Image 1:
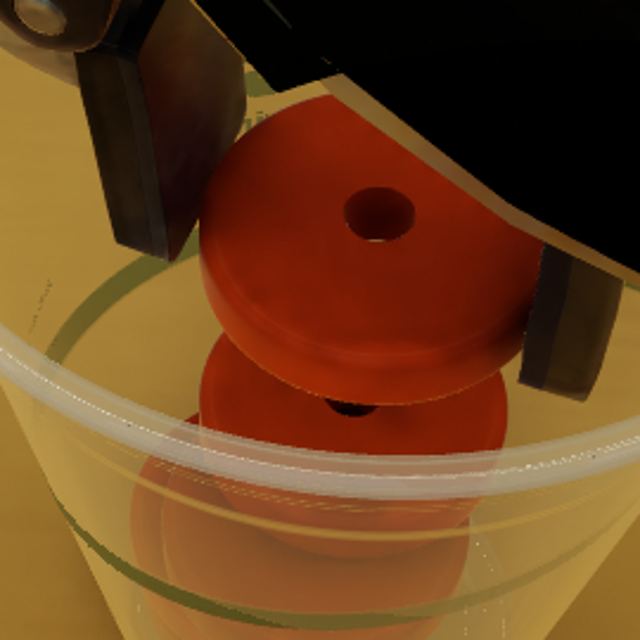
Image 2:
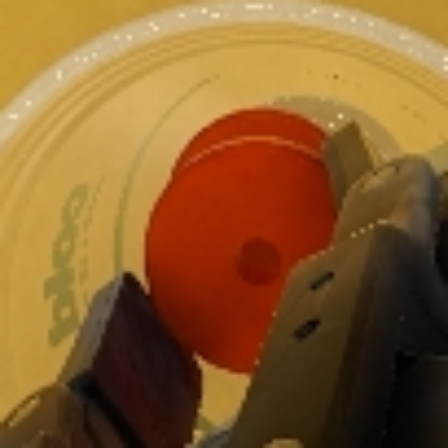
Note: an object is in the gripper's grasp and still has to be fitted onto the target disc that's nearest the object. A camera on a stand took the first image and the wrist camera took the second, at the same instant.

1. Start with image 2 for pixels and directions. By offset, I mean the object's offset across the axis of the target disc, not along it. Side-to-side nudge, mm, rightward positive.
-3 mm
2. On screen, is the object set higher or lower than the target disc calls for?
lower
